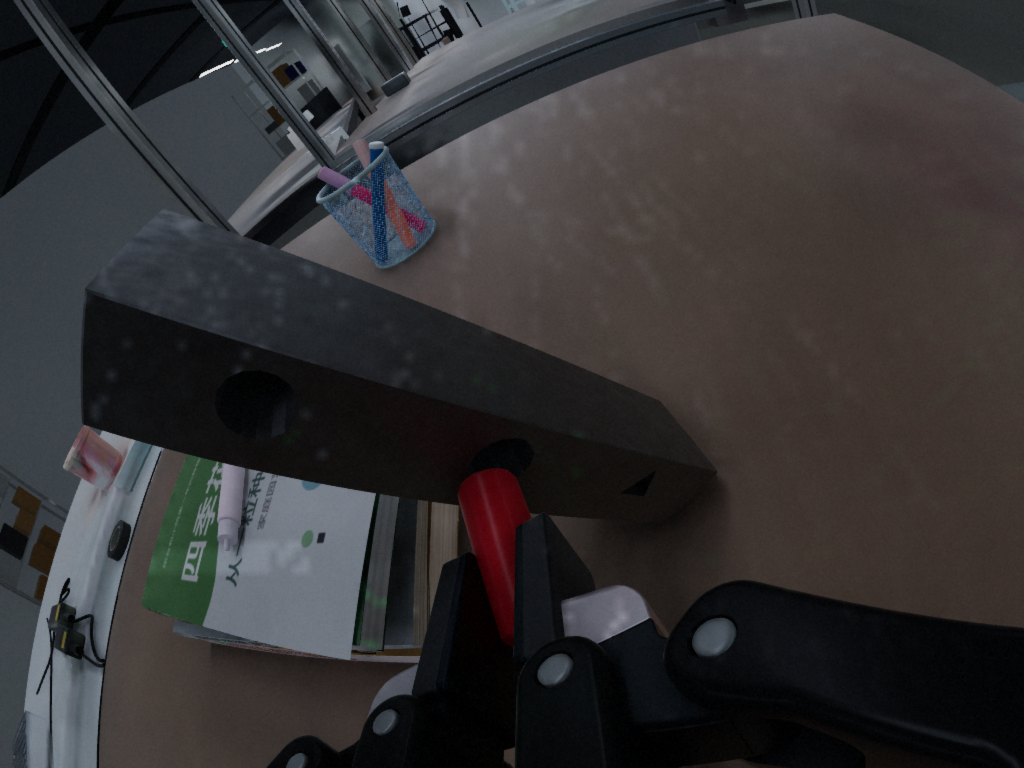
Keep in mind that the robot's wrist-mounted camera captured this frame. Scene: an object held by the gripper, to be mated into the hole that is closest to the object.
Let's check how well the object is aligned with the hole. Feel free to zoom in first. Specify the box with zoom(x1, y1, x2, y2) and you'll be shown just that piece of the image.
zoom(360, 390, 550, 580)
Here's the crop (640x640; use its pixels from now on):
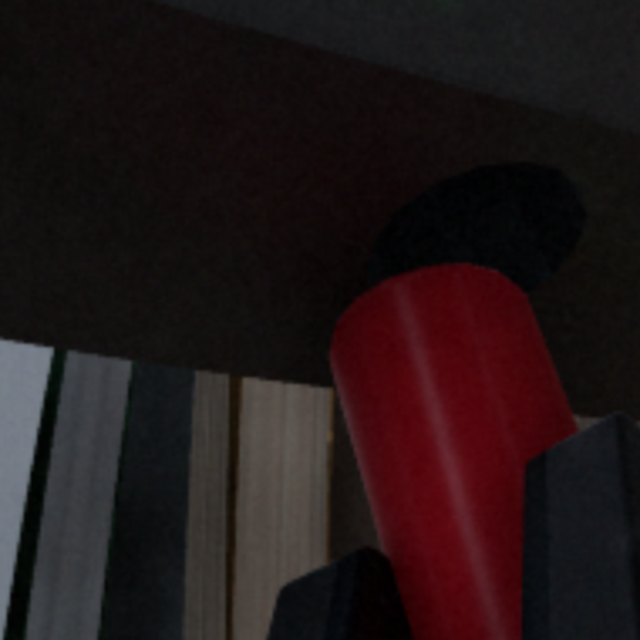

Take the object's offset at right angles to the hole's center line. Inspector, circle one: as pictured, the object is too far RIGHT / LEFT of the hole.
Left

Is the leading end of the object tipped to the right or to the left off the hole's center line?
right

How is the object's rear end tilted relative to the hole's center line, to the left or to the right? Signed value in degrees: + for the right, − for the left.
-3

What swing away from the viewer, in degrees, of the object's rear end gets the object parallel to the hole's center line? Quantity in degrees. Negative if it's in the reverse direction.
-1

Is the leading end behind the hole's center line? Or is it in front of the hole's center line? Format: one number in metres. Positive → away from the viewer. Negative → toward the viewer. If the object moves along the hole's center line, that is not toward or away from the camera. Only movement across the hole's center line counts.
0.000
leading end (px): (425, 320)
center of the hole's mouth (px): (478, 245)
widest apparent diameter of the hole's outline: 230 px
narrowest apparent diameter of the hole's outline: 138 px
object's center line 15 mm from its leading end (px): (482, 493)
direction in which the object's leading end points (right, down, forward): [-0.29, -0.64, 0.71]
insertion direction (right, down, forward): [-0.34, -0.61, 0.71]
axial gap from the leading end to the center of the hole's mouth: 0.004 m
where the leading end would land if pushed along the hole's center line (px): (407, 275)
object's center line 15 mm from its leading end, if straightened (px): (493, 487)
